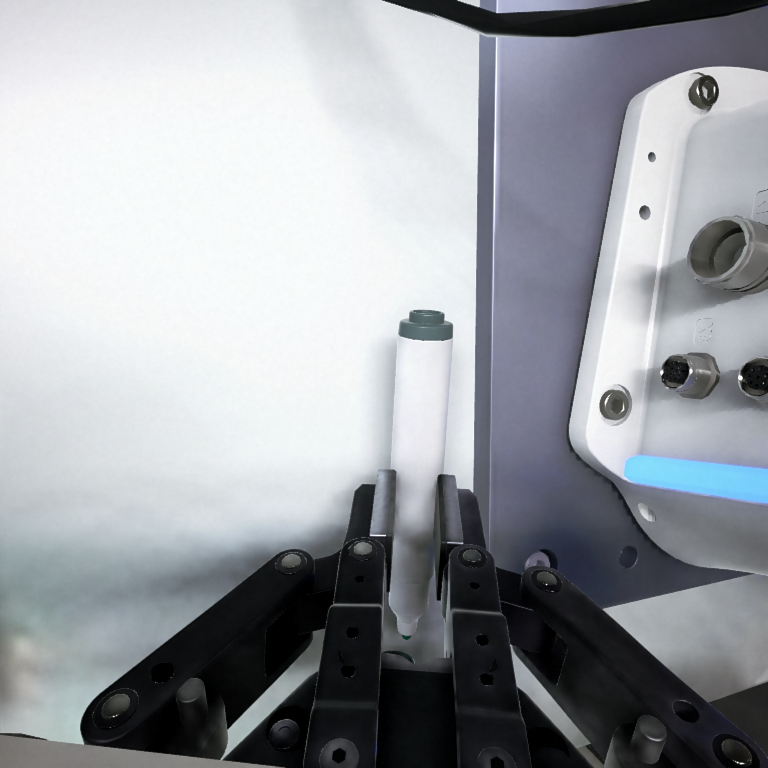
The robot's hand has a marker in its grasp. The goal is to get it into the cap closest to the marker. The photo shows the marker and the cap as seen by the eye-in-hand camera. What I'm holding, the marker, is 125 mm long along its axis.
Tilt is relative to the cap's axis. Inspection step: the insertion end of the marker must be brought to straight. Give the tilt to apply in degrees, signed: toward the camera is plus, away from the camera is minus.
11°

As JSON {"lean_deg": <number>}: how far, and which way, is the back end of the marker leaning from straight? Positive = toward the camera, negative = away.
{"lean_deg": 11}

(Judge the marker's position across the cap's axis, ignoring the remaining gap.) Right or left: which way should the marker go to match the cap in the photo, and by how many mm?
Left, 5.3 mm

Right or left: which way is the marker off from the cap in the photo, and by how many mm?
Right, 5.3 mm
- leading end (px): (406, 638)
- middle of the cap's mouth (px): (393, 662)
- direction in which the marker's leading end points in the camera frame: [-0.04, 0.96, 0.27]
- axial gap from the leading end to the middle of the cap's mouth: 9.9 mm
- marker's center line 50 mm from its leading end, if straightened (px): (403, 511)
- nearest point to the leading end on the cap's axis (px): (392, 638)
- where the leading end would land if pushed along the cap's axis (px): (406, 663)
